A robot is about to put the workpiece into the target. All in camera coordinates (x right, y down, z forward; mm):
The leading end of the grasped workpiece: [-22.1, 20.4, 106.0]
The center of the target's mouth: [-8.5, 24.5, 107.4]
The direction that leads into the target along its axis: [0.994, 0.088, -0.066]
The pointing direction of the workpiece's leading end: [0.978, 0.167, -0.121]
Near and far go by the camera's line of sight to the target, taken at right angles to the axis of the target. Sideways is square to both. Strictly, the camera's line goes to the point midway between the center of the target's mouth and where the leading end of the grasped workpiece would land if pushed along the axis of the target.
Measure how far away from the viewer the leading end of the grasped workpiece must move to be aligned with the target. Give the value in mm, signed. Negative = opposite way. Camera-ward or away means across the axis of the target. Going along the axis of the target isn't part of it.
3
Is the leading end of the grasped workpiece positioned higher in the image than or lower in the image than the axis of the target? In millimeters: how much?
2 mm higher
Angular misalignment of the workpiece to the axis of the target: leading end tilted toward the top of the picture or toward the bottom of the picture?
Down
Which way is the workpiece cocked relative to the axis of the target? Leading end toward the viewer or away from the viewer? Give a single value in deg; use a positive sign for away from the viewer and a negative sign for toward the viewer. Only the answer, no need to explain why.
-2.1
